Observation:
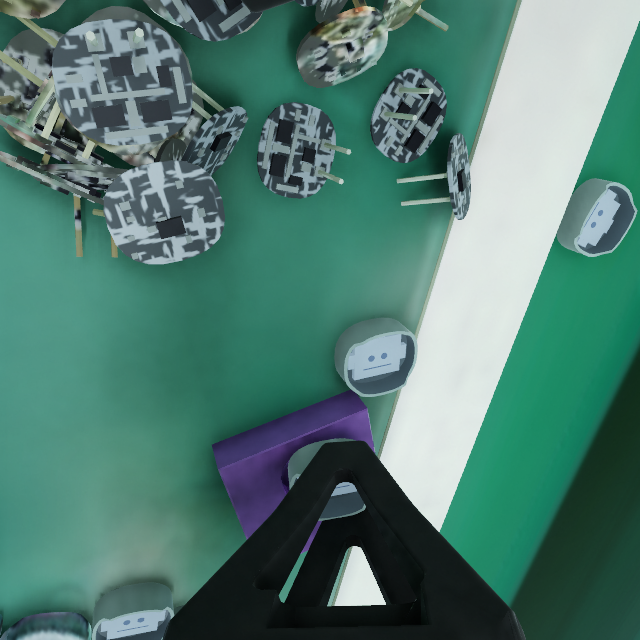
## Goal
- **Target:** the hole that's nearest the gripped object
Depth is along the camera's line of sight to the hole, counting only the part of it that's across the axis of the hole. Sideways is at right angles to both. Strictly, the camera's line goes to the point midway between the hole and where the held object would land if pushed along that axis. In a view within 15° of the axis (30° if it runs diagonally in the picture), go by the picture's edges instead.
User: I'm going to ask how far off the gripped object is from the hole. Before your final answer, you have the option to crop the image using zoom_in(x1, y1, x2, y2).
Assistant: zoom_in(230, 380, 430, 580)
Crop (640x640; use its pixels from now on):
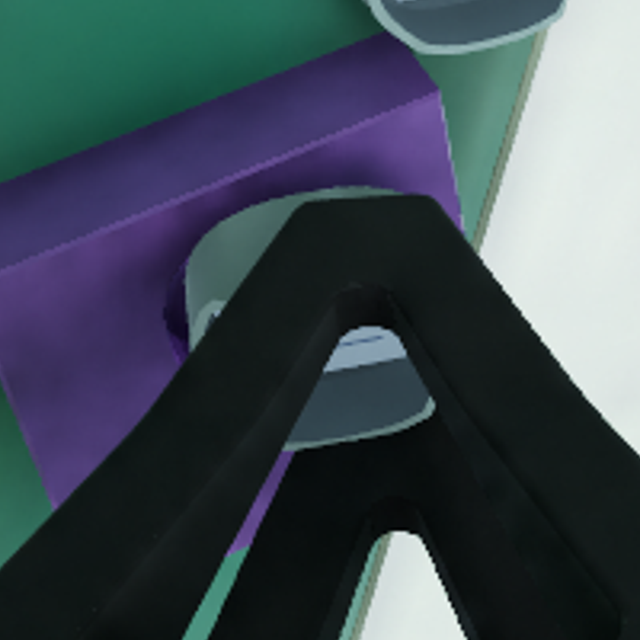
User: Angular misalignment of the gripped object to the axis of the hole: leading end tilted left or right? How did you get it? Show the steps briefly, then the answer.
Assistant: Leading end at [318, 275]
10 mm back along its center line: [331, 346]
If it were straight, that would be at [353, 339]
The difference has a component of 22.8 px left
At about 9.74 px/mm, that's 22.8 / 9.74 = 2.3 mm
Its tail end leans asin(2.3 / 10) = 13° that way, so its leading end points right
Final answer: Right
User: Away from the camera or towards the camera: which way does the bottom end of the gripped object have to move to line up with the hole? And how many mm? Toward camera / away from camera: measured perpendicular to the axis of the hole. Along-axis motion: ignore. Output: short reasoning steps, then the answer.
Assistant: Leading end at [318, 275], hole at [291, 291]
Gap along the axis ≈ 6.0 mm
Pushed straight in, it lands at [298, 239]
Its miss has a component of 40.6 px towards the camera
Scale that way ≈ 6.27 px/mm
Offset = 40.6 / 6.27 = 6.5 mm
Final answer: 6.5 mm away
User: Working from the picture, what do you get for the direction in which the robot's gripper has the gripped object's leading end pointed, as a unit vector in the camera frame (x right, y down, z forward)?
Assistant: [-0.12, -0.47, 0.87]
